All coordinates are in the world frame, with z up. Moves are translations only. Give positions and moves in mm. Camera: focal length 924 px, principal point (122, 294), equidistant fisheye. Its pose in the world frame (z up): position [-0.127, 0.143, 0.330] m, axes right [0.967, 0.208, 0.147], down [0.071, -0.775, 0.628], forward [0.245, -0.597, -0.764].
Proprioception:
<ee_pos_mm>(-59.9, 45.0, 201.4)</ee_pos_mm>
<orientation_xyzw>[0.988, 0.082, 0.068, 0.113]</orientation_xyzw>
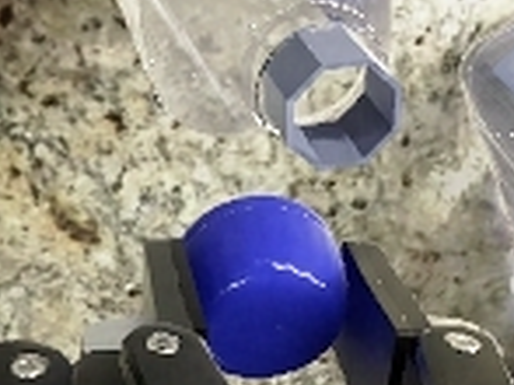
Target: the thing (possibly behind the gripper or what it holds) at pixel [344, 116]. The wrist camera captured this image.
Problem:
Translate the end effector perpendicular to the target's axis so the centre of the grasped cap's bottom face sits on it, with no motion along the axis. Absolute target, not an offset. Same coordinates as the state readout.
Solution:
(-41.9, 68.9, 201.4)
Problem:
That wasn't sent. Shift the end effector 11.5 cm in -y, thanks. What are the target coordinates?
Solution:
(-59.9, -70.0, 201.4)
